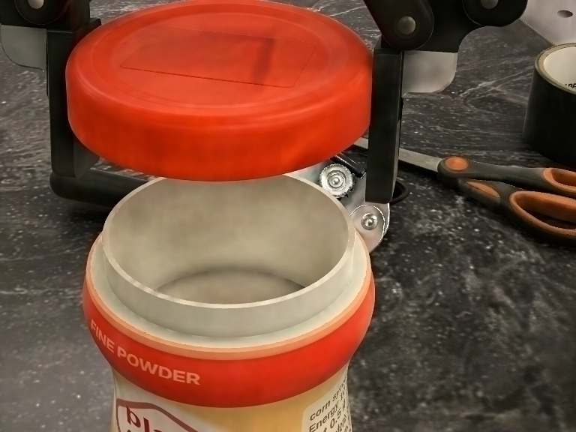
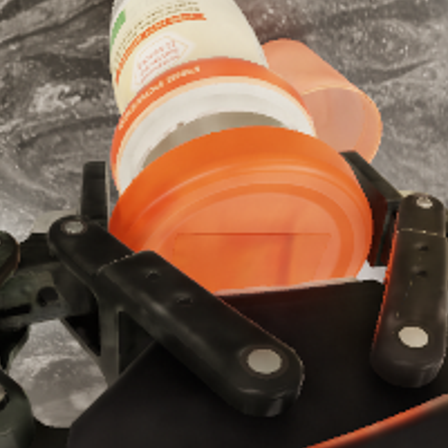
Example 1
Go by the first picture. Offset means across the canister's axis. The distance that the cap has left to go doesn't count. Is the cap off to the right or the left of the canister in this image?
The left

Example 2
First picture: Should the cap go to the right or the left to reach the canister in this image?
The right

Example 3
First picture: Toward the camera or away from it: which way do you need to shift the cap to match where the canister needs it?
Toward

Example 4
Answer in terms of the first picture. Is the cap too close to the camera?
No.
